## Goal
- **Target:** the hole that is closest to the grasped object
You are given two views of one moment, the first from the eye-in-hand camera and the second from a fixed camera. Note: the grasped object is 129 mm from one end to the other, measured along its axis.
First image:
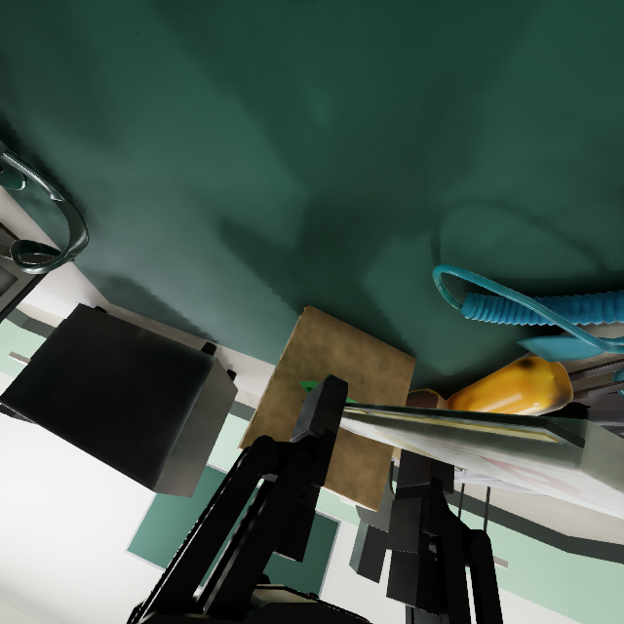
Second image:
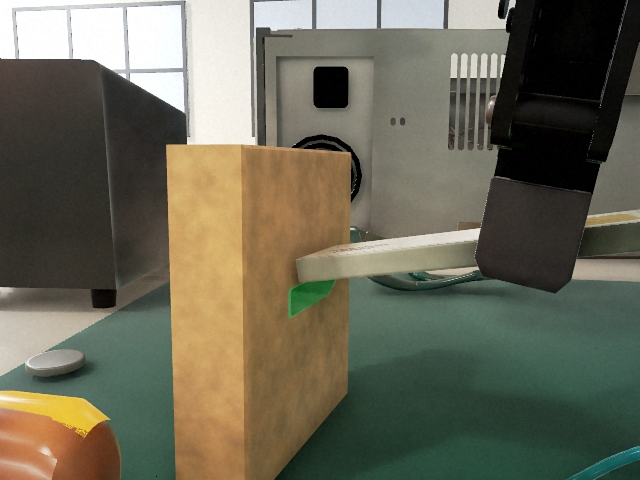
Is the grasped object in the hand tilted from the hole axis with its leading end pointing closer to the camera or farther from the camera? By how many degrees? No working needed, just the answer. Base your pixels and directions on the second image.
4° farther
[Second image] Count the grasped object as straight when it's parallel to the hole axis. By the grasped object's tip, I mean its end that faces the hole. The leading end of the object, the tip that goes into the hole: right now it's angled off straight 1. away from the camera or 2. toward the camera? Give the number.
1
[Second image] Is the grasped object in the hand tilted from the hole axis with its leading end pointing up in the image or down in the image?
Down
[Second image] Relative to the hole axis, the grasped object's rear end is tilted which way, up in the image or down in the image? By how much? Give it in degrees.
9° up
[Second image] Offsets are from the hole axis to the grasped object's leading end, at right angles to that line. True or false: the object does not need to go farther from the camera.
False
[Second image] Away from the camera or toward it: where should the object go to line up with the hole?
Away from it
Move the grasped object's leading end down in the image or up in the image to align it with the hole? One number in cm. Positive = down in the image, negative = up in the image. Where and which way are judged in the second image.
0.8
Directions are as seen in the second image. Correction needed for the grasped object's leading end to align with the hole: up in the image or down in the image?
Down
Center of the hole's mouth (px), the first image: (331, 397)
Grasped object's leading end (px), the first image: (330, 414)
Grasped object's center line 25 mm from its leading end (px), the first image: (347, 417)
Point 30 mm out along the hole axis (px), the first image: (354, 385)
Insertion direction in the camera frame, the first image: [-0.27, 0.40, 0.88]
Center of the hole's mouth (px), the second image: (314, 290)
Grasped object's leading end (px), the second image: (321, 261)
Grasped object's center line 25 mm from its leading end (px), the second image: (411, 251)
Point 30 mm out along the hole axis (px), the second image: (423, 300)
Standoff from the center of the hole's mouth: 0.2 cm
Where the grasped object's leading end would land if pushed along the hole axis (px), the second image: (312, 260)
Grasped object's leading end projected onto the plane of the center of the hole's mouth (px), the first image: (328, 415)
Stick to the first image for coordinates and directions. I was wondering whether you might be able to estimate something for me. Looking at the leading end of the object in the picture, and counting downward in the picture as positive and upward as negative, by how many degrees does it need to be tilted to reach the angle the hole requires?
+8°
